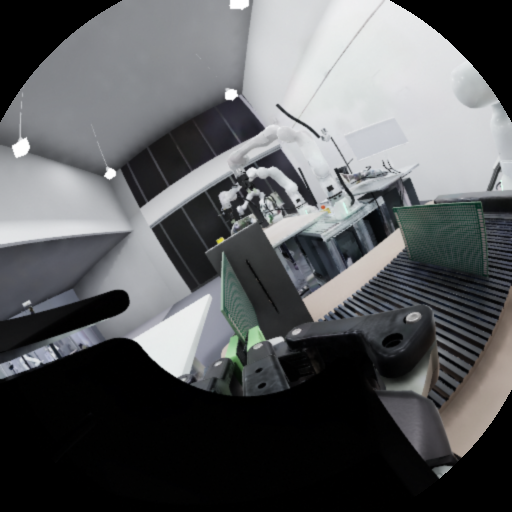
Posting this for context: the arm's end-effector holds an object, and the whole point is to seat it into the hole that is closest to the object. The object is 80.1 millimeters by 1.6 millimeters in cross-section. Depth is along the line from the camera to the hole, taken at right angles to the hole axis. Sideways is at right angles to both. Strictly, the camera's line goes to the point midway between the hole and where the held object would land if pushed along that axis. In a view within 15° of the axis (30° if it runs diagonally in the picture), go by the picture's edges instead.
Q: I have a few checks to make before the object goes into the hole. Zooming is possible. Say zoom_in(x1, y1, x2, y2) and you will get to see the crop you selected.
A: zoom_in(170, 180, 330, 340)
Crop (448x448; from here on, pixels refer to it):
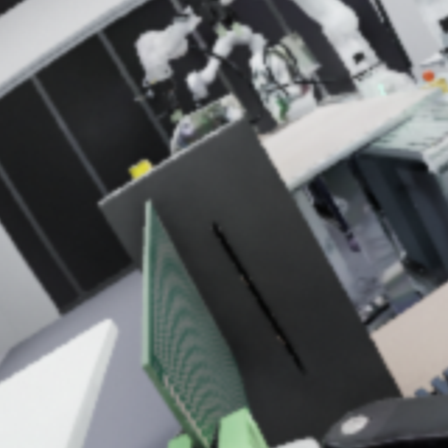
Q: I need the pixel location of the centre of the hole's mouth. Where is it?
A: (261, 302)
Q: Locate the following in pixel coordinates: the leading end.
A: (193, 286)
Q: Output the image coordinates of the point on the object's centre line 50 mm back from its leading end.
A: (204, 346)
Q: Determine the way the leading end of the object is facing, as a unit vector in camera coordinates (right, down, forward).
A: [-0.15, -0.27, 0.95]
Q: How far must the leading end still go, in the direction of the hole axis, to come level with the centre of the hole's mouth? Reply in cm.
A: Can't tell exactly at this size: roughly 0.00 to 1.40 cm. A closer look would help.
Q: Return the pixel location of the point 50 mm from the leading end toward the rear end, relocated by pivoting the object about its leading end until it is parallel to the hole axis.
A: (201, 326)
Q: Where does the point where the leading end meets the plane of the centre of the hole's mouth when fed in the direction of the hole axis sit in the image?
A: (192, 282)
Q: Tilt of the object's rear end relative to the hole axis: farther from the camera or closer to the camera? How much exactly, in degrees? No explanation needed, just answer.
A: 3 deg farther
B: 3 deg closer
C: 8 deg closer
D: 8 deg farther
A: D
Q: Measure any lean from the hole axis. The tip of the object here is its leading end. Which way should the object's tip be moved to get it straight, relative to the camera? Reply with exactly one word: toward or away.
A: away
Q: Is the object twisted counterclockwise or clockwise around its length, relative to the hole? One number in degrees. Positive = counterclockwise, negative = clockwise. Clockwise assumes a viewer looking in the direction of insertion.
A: -5
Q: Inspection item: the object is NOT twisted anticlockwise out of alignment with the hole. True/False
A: True
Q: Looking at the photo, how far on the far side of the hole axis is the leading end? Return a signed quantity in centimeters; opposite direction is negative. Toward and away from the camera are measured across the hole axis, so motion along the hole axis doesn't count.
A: -2.00
